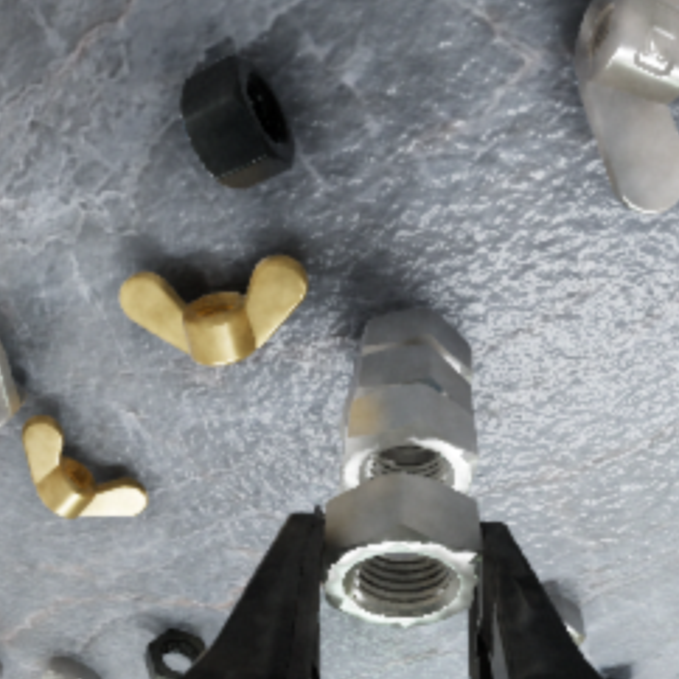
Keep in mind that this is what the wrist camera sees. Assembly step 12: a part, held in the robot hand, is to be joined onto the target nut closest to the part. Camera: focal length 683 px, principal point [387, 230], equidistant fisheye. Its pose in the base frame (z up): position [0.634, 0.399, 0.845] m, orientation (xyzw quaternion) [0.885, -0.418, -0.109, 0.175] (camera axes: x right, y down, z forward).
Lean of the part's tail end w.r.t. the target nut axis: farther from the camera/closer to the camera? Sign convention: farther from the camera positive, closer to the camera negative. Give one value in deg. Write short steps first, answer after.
Leading end at [402, 524]
10 mm back along its center line: [401, 572]
If it were straight, that would be at [400, 572]
The difference has a component of 0.0 px farther from the camera
At about 3.89 px/mm, that's 0.0 / 3.89 = 0.0 mm
Its tail end leans asin(0.0 / 10) = 0° that way
Final answer: 0

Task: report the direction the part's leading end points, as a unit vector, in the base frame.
[-0.01, 0.02, -1.00]

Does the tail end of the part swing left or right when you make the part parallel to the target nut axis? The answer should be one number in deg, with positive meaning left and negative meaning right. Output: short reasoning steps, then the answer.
Leading end at [402, 524]
10 mm back along its center line: [401, 572]
If it were straight, that would be at [400, 572]
The difference has a component of 1.5 px right
At about 6.65 px/mm, that's 1.5 / 6.65 = 0.2 mm
Its tail end leans asin(0.2 / 10) = 1° that way, so its leading end points left
Final answer: 1

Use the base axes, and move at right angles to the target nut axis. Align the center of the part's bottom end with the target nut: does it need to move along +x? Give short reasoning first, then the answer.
Move right ≈ 0.3 mm, along [0.62, -0.79, 0.00]
Move farther from the camera ≈ 1.8 mm, along [-0.79, -0.62, 0.00]
x: 0.3 × 0.62 + 1.8 × -0.79 = -1.2 mm
Final answer: no

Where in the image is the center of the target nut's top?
[405, 479]

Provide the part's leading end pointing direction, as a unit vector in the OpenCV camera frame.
[0.02, -0.40, 0.92]

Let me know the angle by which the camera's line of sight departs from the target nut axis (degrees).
45

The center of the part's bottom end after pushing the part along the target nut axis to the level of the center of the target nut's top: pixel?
[404, 472]

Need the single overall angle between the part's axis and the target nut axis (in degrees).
1
